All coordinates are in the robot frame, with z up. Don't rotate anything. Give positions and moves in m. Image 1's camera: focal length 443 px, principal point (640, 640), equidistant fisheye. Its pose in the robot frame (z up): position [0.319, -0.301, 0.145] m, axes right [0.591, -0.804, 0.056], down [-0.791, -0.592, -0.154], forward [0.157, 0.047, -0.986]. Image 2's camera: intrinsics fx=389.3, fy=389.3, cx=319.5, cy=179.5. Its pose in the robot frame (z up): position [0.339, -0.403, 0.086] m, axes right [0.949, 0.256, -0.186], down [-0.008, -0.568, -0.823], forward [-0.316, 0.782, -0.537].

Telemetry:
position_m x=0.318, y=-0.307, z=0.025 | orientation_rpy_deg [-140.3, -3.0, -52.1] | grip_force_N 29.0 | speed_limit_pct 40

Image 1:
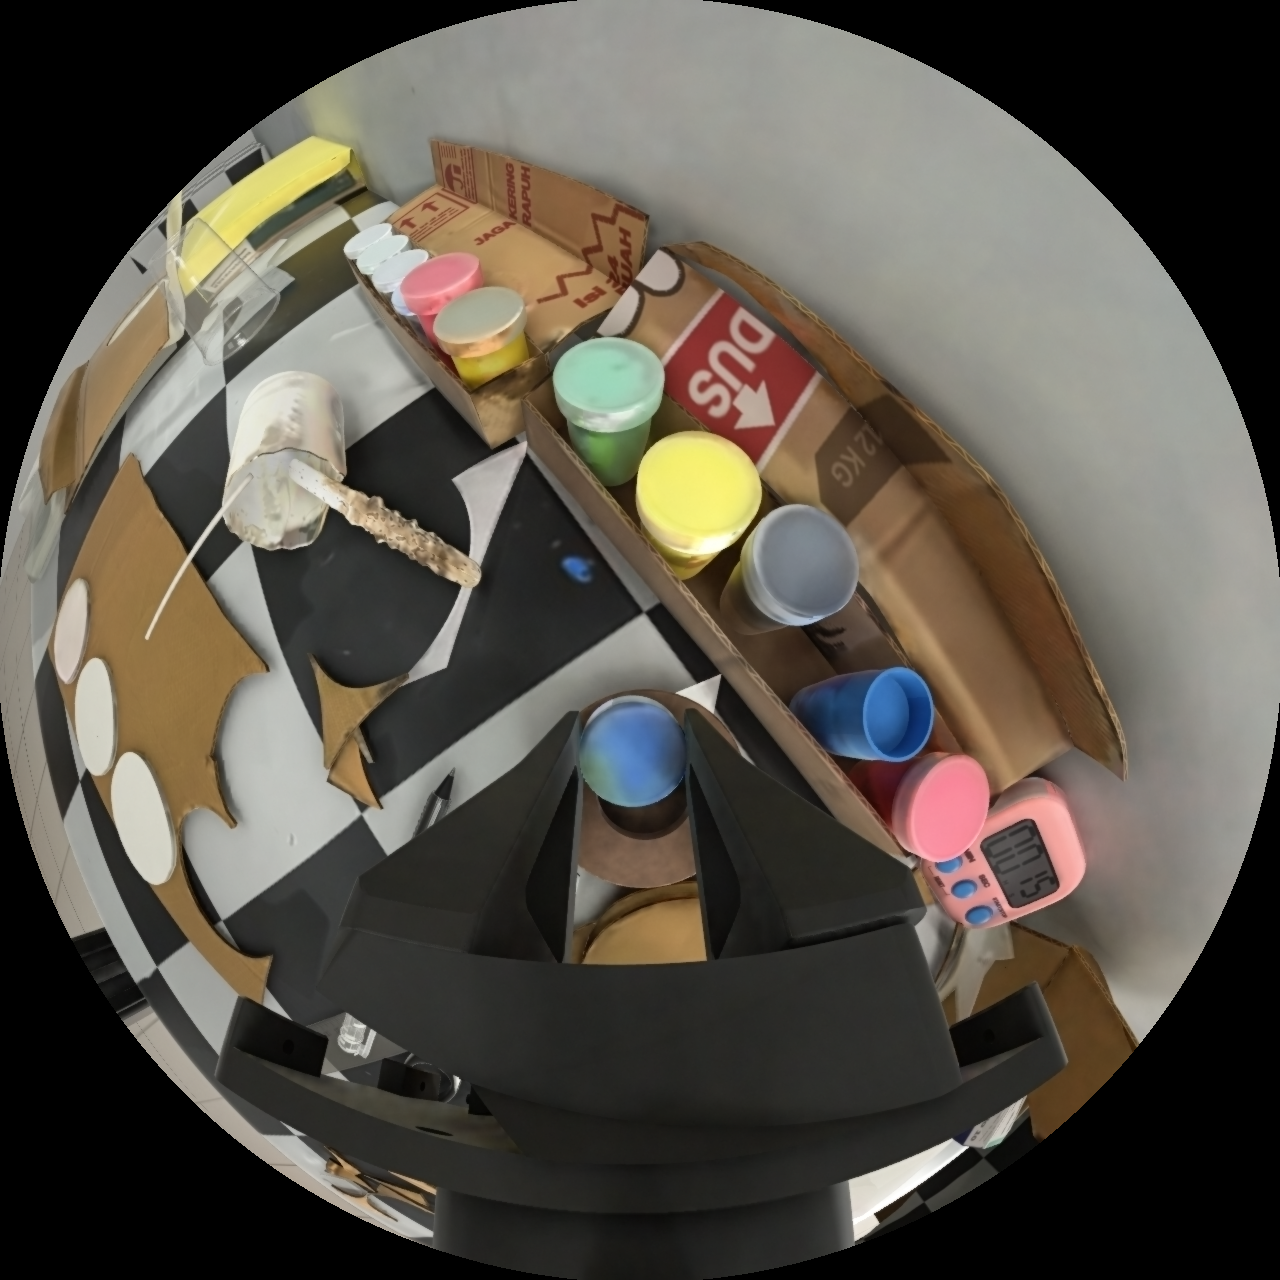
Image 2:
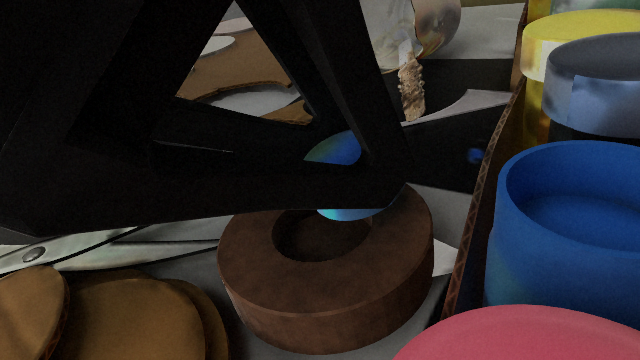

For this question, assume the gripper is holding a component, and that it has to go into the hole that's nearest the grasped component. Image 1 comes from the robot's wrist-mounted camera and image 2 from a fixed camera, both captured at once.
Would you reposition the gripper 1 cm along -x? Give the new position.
x=0.308, y=-0.307, z=0.025

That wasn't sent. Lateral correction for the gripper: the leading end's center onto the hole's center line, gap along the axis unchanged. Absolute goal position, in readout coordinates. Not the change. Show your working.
Now at x=0.318, y=-0.307, z=0.025
Move by x=-0.009, y=-0.012, z=0.000
x: 0.318 - 0.009 = 0.309
y: -0.307 - 0.012 = -0.319
z: 0.025 + 0.000 = 0.025
=> x=0.309, y=-0.319, z=0.025
